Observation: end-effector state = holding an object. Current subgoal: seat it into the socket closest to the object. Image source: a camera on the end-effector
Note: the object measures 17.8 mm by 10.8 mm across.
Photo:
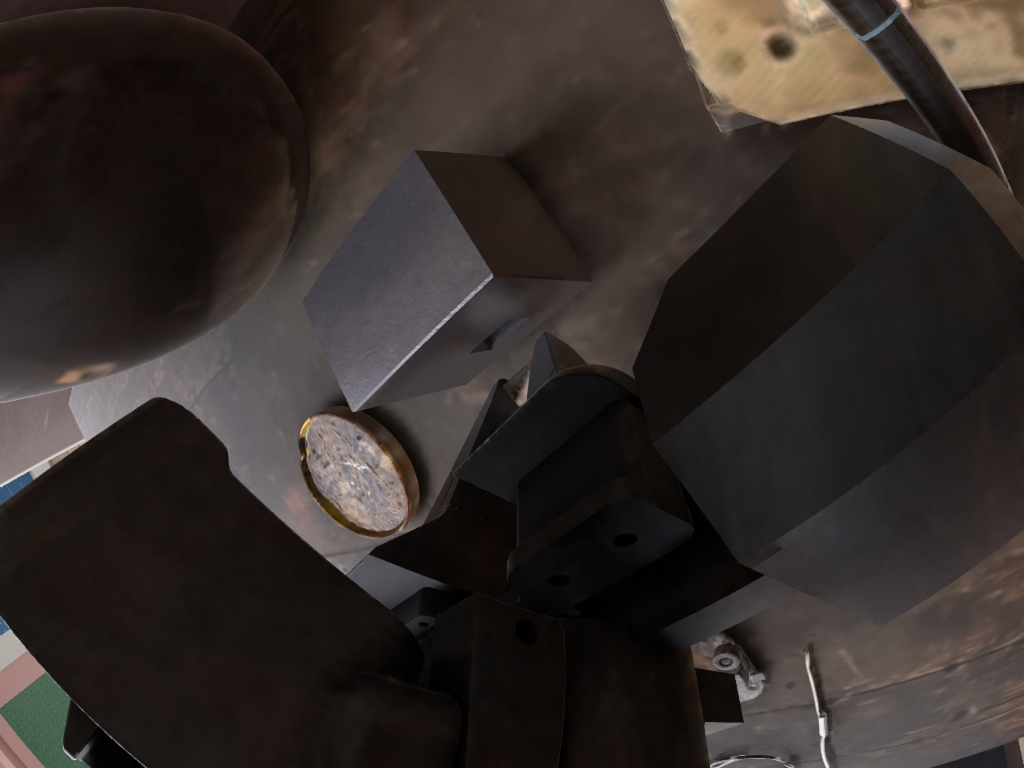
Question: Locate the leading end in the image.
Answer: (529, 365)
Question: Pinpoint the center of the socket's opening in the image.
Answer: (498, 335)
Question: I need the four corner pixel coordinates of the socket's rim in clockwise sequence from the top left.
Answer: (468, 353), (508, 319), (529, 317), (490, 350)
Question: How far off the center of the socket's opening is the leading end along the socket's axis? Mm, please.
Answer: 13.5 mm
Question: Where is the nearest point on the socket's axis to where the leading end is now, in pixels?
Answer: (520, 372)
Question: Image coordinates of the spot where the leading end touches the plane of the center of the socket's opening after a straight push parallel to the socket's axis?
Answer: (507, 328)
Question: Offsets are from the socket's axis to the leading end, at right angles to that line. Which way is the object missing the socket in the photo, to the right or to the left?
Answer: It's missing it to the right.
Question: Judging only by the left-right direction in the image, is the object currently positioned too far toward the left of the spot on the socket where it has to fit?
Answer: No
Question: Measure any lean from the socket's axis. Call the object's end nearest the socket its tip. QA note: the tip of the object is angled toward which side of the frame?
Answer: Left
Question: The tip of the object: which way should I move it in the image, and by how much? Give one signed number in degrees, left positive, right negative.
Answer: -8°
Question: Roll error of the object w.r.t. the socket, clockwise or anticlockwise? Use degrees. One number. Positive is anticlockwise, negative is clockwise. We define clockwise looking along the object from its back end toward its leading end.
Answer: -10
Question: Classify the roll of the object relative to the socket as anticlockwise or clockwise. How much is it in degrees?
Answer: Clockwise, 10 deg
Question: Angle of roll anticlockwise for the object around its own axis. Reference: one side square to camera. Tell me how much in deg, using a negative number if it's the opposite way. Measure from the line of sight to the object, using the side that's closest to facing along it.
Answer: 20
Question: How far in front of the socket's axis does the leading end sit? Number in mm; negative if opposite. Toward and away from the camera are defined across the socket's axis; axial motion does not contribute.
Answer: 2.3
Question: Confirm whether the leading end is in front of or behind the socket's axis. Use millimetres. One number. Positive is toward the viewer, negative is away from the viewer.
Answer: 2.3
